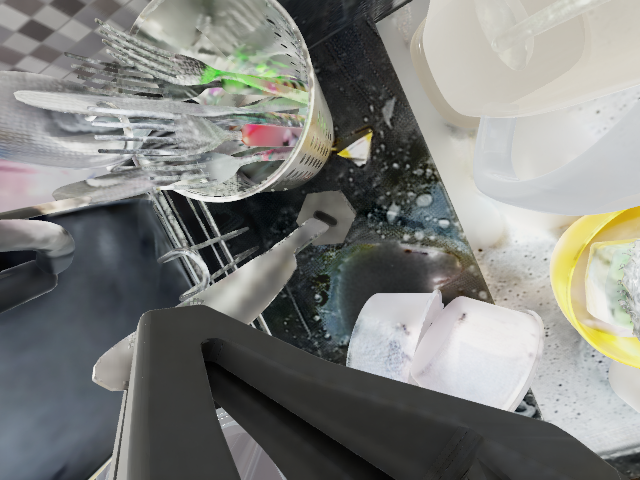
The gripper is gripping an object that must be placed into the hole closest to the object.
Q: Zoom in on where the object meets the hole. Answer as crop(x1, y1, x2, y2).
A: crop(280, 180, 380, 280)
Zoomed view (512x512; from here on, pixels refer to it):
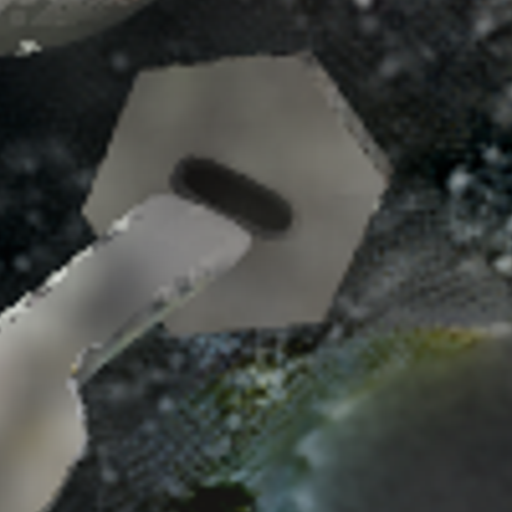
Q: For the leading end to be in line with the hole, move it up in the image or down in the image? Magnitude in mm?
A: 1.1 mm up
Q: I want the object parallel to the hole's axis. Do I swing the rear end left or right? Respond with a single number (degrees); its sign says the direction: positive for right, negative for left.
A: 0.4
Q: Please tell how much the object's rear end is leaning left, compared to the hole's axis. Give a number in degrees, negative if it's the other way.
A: 0.4
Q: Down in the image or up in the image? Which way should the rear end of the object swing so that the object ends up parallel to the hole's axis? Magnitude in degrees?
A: 0.7° up
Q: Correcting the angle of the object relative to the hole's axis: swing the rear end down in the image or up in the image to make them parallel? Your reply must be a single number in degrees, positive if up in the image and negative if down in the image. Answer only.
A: 0.7
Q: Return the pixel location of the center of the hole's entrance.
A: [231, 198]
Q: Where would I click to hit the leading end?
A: [208, 216]
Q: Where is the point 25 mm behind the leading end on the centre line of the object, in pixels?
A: [182, 238]
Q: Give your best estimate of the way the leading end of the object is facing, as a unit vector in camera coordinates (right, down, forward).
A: [0.16, -0.20, 0.97]
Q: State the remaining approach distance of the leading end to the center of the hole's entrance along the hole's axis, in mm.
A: Unclear when looking along the axis: about 0 to 23 mm. A look from the side would settle it.
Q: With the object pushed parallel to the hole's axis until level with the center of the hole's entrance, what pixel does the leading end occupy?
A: [223, 203]
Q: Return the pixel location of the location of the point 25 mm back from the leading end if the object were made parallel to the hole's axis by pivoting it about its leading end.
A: [183, 236]
